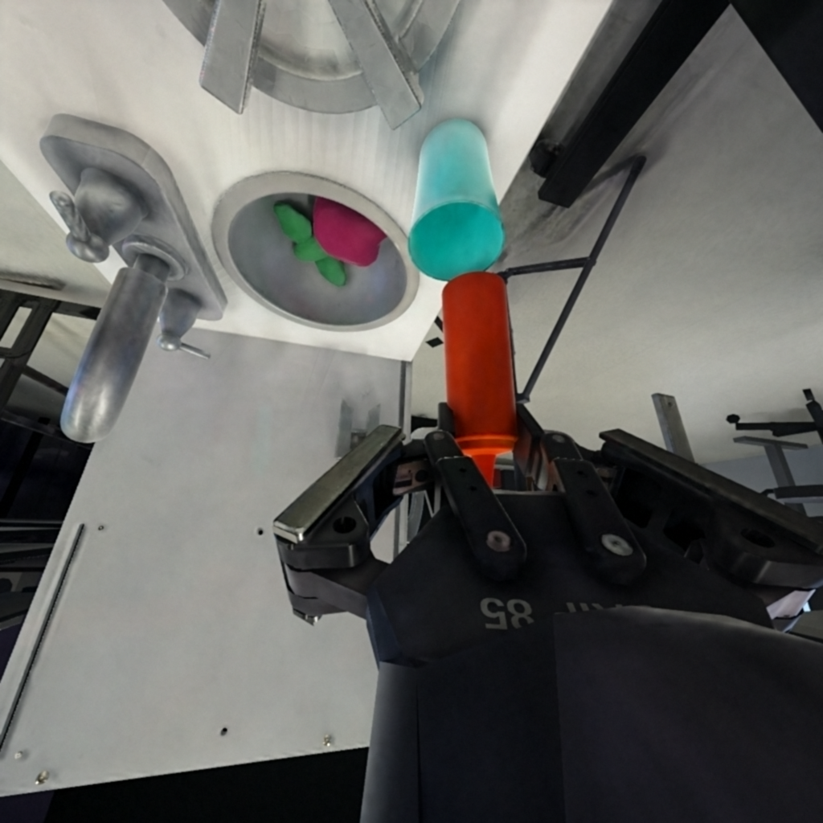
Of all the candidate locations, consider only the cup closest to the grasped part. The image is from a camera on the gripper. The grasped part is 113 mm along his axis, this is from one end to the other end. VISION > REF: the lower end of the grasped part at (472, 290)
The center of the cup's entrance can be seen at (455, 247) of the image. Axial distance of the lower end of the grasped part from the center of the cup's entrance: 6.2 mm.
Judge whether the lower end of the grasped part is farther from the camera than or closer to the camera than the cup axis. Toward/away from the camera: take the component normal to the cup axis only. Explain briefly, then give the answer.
Leading end at (472, 290), cup at (455, 247)
Gap along the axis ≈ 6.2 mm
Pushed straight in, it lands at (472, 281)
Its miss has a component of 36.6 px farther from the camera
Scale that way ≈ 1.43 px/mm
Offset = 36.6 / 1.43 = 25.6 mm
Answer: Farther

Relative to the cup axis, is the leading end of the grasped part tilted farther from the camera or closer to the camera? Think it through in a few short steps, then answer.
Leading end at (472, 290)
50 mm back along its center line: (477, 373)
If it were straight, that would be at (476, 368)
The difference has a component of 5.2 px farther from the camera
At about 0.88 px/mm, that's 5.2 / 0.88 = 5.9 mm
Its back end leans asin(5.9 / 50) = 7° that way, so its leading end points closer to the camera
Answer: Closer

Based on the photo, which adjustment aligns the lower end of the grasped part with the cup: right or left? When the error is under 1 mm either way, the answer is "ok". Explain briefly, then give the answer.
Leading end at (472, 290), cup at (455, 247)
Gap along the axis ≈ 6.2 mm
Pushed straight in, it lands at (472, 281)
Its miss has a component of 15.8 px right
Scale that way ≈ 1.89 px/mm
Offset = 15.8 / 1.89 = 8.4 mm
Answer: Left

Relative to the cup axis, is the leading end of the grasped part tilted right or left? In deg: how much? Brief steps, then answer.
Leading end at (472, 290)
50 mm back along its center line: (477, 373)
If it were straight, that would be at (476, 368)
The difference has a component of 1.5 px right
At about 1.95 px/mm, that's 1.5 / 1.95 = 0.8 mm
Its back end leans asin(0.8 / 50) = 1° that way, so its leading end points left
Answer: 1° left

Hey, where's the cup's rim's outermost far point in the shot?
(457, 280)

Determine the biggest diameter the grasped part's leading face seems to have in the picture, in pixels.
64

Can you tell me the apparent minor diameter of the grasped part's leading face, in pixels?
37

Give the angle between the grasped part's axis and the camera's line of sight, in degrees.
56

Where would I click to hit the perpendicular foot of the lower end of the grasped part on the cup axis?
(455, 256)
